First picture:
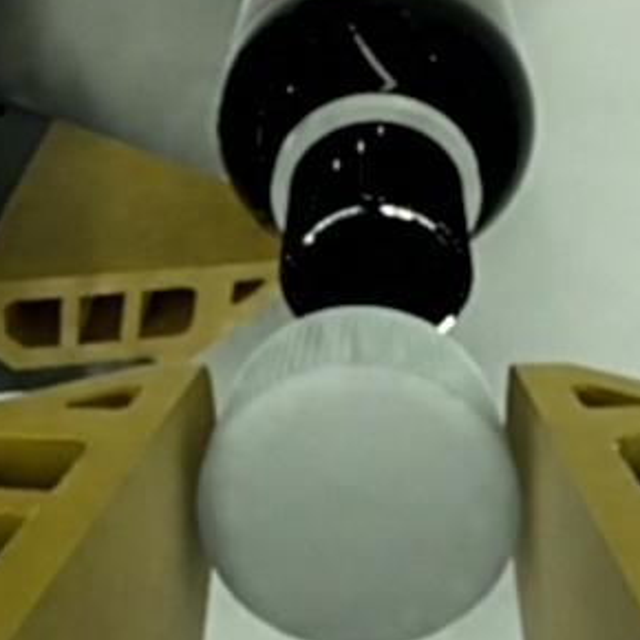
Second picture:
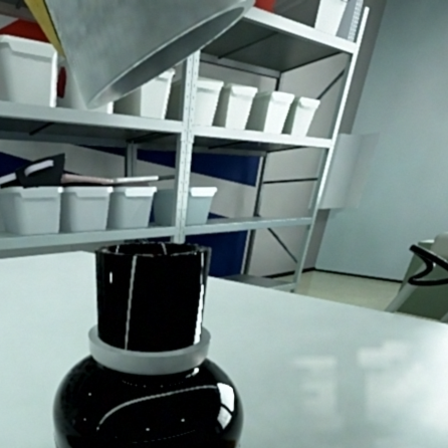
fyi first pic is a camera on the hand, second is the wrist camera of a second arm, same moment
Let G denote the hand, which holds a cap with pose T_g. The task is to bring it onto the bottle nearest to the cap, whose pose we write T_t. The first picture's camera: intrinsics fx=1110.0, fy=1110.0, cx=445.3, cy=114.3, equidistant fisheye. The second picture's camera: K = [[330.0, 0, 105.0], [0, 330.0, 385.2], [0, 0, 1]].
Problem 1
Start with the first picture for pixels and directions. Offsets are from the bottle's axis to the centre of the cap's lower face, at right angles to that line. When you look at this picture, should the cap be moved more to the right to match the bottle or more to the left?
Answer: right

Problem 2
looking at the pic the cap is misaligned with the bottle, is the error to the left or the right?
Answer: to the left

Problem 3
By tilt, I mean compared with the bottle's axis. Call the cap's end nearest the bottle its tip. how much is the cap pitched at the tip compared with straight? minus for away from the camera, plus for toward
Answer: -24°
